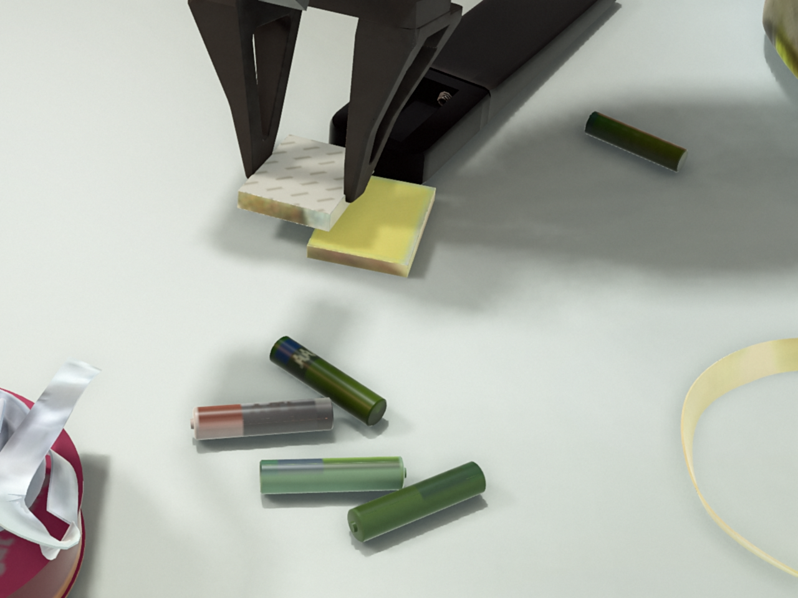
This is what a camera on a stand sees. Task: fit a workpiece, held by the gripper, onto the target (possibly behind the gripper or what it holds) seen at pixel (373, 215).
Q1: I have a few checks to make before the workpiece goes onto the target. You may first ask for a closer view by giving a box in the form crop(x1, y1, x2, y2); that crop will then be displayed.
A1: crop(60, 0, 440, 380)
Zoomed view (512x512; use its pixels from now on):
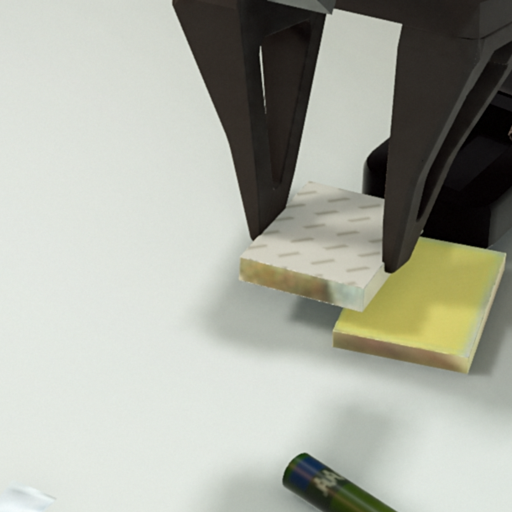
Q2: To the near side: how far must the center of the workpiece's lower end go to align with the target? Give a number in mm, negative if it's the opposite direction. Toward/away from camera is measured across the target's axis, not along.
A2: 8.8
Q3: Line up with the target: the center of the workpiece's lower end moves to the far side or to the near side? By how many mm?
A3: near side, 8.8 mm
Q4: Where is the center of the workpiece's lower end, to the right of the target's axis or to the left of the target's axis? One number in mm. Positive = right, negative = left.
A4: -25.4
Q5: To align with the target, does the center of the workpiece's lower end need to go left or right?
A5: right
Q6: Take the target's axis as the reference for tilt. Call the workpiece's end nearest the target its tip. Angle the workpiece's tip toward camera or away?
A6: away
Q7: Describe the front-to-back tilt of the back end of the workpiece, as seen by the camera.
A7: Leaning away from the camera
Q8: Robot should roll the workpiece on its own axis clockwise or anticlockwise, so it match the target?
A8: anticlockwise
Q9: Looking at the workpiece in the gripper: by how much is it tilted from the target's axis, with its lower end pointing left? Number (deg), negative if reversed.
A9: 1
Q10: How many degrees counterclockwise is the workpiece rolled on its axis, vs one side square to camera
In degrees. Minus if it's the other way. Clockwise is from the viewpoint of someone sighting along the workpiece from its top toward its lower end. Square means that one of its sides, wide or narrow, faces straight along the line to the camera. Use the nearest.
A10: -19
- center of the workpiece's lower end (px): [333, 255]
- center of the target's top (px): [422, 290]
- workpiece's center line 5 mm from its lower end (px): [334, 239]
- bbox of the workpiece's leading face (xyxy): [238, 203, 422, 312]
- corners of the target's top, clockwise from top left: [378, 229], [506, 253], [470, 355], [333, 328]
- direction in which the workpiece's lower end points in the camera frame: [-0.10, 0.82, 0.56]
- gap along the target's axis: 3.7 mm
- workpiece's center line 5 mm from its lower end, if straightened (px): [334, 240]
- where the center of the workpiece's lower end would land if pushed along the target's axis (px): [333, 266]
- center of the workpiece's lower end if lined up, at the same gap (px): [423, 279]
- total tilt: 6°
